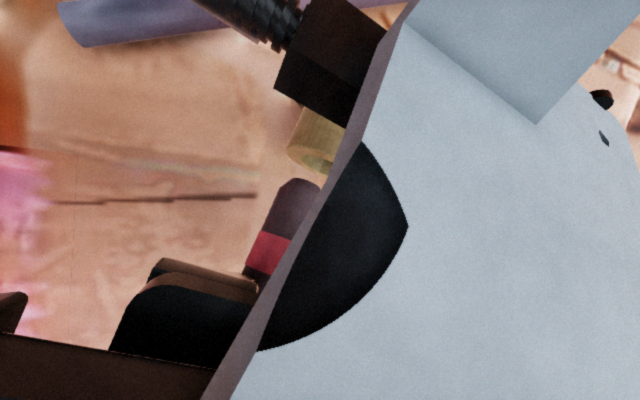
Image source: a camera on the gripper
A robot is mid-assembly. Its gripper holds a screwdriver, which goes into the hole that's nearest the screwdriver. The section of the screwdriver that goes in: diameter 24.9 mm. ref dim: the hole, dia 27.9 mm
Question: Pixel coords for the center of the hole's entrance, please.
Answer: [324, 167]

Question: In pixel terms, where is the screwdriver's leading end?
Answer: [306, 184]

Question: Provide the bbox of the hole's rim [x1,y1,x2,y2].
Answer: [299, 154, 348, 178]

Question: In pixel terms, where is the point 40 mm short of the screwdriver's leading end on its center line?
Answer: [278, 259]

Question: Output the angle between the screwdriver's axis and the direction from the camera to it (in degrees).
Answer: 74.5°

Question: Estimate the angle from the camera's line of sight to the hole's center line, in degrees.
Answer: 74.6°

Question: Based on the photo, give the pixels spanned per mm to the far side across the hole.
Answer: 0.5

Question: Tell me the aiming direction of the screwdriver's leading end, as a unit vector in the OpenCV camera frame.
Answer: [0.32, -0.92, 0.23]

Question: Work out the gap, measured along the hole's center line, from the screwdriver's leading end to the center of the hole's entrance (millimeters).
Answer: 12.7 mm

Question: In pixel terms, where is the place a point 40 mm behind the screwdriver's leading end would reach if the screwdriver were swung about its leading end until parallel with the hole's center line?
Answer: [275, 257]

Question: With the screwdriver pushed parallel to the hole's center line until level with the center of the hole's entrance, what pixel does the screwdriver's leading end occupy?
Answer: [315, 162]

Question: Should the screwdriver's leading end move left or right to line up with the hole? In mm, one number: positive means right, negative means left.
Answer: 5.5

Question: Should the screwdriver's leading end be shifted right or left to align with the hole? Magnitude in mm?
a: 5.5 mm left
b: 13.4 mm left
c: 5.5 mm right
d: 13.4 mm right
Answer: c

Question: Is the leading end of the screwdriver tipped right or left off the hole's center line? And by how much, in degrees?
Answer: Left, 2.2°

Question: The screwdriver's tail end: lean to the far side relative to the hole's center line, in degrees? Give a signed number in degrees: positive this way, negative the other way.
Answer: -5.3

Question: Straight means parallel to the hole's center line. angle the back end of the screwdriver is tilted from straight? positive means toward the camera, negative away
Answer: +5.3°
